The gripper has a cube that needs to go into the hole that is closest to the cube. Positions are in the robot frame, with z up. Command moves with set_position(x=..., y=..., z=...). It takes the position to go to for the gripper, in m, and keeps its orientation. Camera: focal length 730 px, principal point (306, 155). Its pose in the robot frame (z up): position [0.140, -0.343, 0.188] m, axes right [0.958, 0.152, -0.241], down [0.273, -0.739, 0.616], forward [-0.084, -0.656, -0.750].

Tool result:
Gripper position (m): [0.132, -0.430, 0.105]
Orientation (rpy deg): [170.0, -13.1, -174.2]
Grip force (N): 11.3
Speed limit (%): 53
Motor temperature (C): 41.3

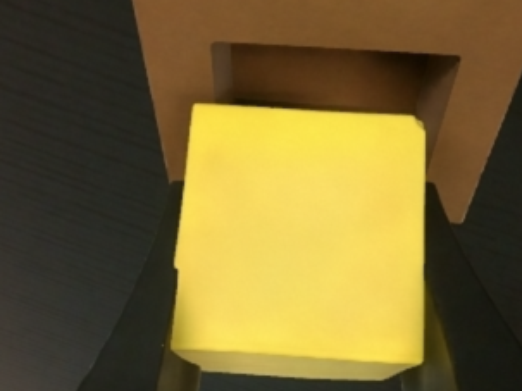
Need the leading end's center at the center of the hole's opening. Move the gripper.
set_position(x=0.134, y=-0.428, z=0.100)
